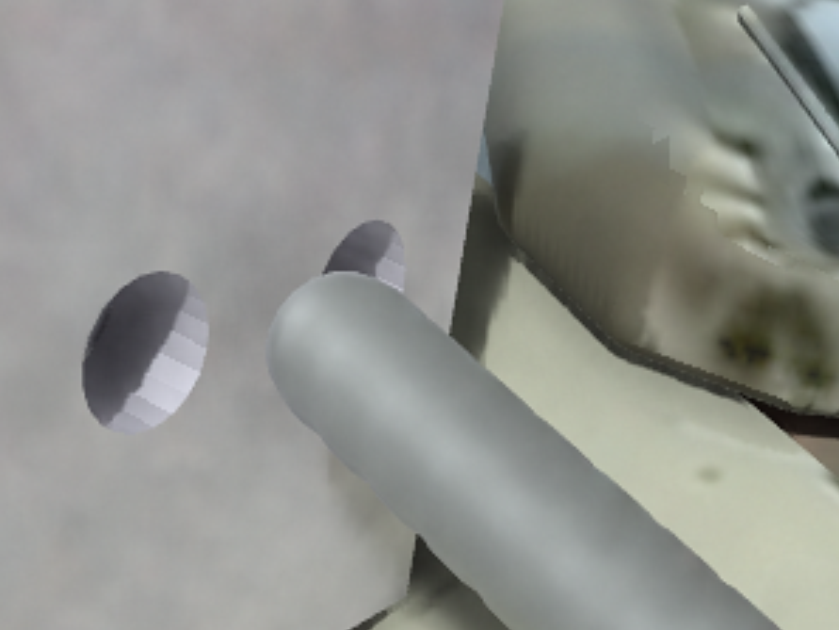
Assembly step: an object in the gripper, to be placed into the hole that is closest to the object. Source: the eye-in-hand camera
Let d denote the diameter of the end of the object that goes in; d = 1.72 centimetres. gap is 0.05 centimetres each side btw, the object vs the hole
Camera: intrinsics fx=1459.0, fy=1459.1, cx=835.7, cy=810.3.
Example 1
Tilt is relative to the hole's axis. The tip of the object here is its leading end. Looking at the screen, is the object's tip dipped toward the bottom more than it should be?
No
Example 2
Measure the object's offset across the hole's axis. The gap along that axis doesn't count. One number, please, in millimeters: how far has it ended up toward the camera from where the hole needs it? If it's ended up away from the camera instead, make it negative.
-3.8 mm
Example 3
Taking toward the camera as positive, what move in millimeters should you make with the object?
3.8 mm
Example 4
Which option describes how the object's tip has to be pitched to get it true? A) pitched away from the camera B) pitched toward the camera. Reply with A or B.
B
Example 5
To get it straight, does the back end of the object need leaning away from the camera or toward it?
Away from the camera
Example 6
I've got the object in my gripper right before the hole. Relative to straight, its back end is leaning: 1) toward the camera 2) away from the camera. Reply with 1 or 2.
1
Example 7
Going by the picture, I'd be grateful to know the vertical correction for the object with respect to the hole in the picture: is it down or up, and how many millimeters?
Down, 10.7 mm
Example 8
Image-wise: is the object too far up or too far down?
Too far up
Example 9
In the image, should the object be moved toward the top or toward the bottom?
Bottom
